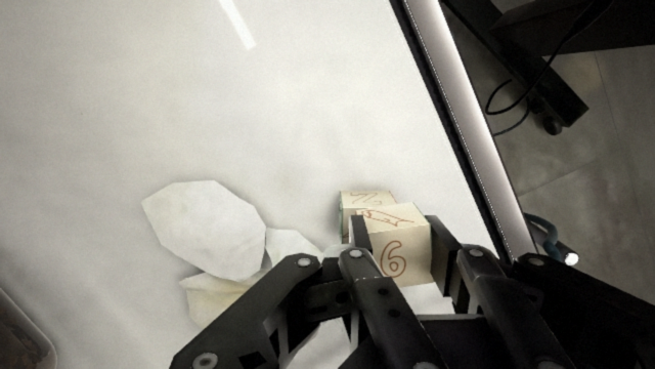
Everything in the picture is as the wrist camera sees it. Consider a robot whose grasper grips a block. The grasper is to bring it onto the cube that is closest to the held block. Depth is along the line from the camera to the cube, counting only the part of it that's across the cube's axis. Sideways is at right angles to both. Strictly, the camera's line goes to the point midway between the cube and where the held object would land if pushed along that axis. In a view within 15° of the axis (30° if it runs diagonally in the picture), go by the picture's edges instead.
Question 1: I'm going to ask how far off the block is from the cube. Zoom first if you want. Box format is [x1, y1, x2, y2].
[320, 160, 470, 310]
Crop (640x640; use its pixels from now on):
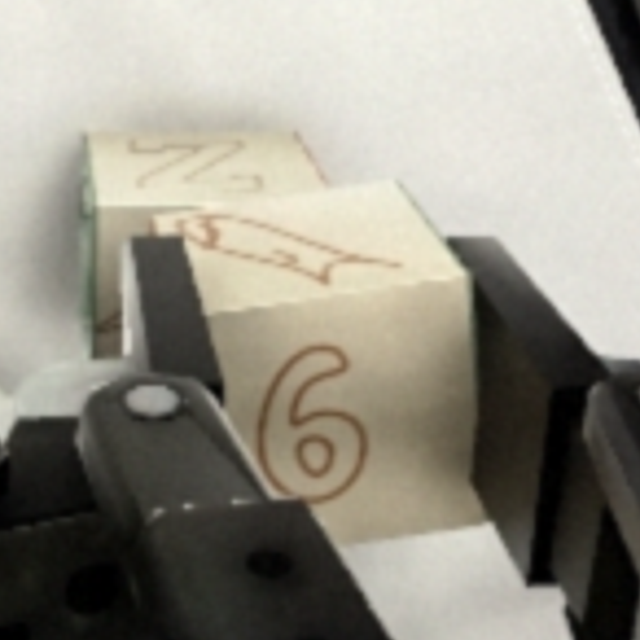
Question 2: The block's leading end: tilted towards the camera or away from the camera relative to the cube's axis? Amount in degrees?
0°
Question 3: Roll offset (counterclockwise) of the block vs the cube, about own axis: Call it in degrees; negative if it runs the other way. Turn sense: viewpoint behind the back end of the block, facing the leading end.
9
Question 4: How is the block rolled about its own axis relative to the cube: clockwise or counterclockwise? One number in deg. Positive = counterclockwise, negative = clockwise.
9
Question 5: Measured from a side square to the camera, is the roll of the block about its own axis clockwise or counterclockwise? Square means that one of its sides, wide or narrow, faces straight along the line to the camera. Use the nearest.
Clockwise
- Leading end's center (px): (285, 307)
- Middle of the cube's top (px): (212, 314)
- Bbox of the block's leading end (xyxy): [148, 177, 417, 430]
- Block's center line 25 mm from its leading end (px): (327, 403)
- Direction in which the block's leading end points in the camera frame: [-0.01, -0.28, 0.96]
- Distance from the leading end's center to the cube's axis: 8.9 mm
